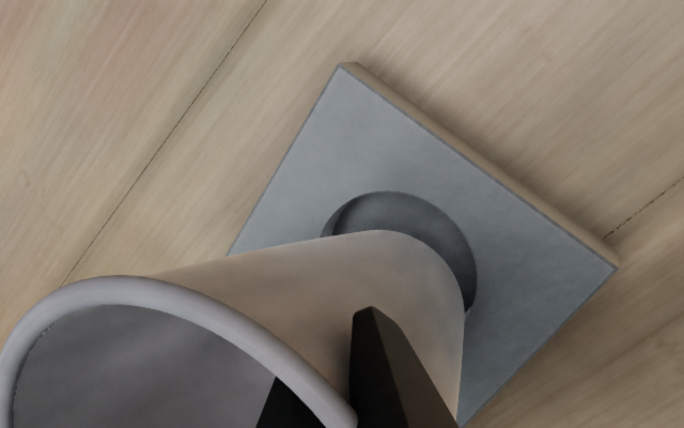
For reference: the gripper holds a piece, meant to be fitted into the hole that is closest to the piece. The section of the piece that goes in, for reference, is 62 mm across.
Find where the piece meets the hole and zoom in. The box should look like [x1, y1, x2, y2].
[240, 68, 600, 428]
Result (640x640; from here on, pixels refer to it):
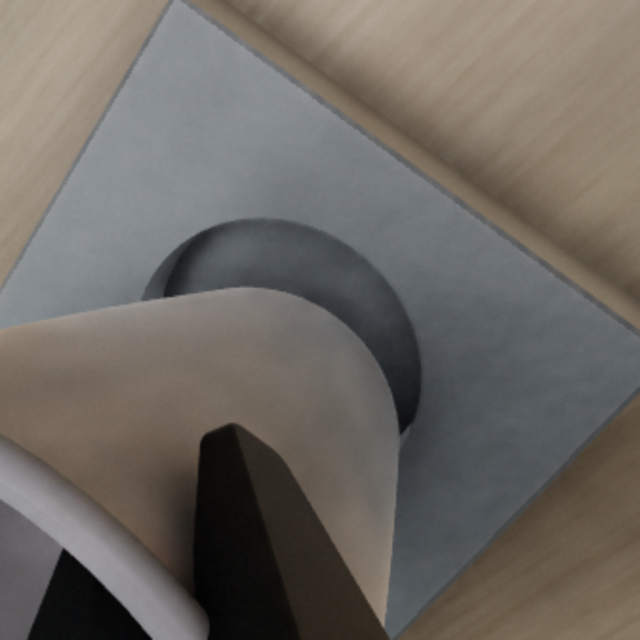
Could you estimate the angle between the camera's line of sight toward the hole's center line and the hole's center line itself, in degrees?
26.4
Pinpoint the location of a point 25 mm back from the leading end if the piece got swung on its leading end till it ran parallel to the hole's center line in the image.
(225, 467)
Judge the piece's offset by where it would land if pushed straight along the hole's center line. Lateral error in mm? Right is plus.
1.4 mm
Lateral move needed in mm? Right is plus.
-1.4 mm
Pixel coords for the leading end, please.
(266, 416)
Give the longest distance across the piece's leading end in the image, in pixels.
275
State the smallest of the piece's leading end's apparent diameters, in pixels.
232
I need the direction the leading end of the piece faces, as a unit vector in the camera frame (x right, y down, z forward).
[0.42, -0.25, 0.87]
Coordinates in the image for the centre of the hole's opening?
(270, 364)
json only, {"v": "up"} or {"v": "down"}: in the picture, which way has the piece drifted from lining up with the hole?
{"v": "down"}
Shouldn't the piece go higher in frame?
Yes
